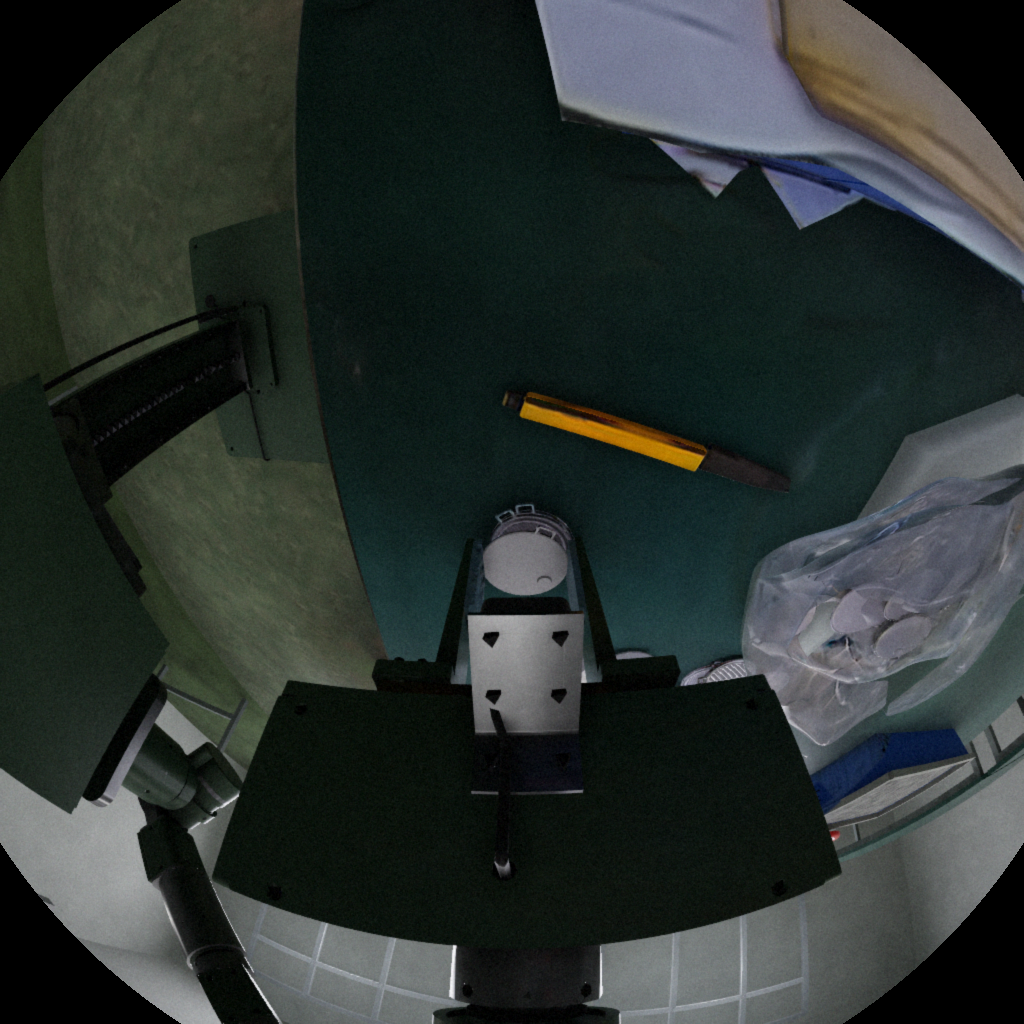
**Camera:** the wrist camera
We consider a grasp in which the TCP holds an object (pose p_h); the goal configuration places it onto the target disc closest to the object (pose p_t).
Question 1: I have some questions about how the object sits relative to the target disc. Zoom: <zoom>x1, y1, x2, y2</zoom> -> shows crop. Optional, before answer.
<zoom>410, 450, 590, 630</zoom>
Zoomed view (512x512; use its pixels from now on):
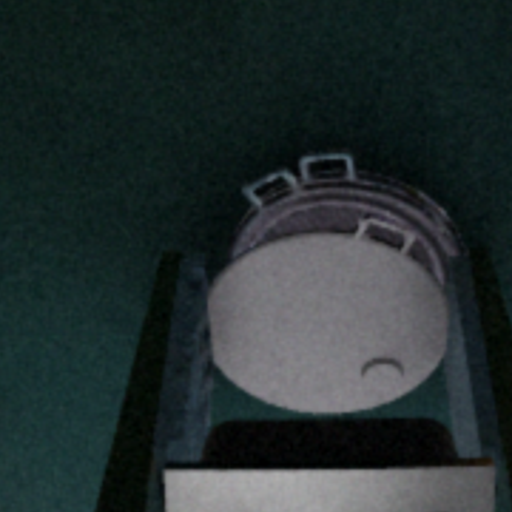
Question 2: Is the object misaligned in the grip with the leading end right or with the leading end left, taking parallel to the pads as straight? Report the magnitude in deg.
Can't tell exactly from this view: probably between 6.0° left and 35.0° right. A closer look or another angle would help.
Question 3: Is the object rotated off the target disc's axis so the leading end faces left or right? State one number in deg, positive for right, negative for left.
-5.0
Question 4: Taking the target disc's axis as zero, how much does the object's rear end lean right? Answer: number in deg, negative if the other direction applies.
5.0
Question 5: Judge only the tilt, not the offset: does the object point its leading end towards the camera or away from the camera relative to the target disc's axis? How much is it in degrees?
Towards, 0.7°
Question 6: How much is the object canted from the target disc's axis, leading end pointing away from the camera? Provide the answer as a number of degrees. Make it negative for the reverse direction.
-0.7
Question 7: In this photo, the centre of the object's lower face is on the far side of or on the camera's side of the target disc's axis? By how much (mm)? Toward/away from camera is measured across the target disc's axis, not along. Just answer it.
0.0 mm
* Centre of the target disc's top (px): [337, 272]
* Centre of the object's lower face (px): [331, 314]
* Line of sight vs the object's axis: 43.0°
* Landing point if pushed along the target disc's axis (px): [338, 272]
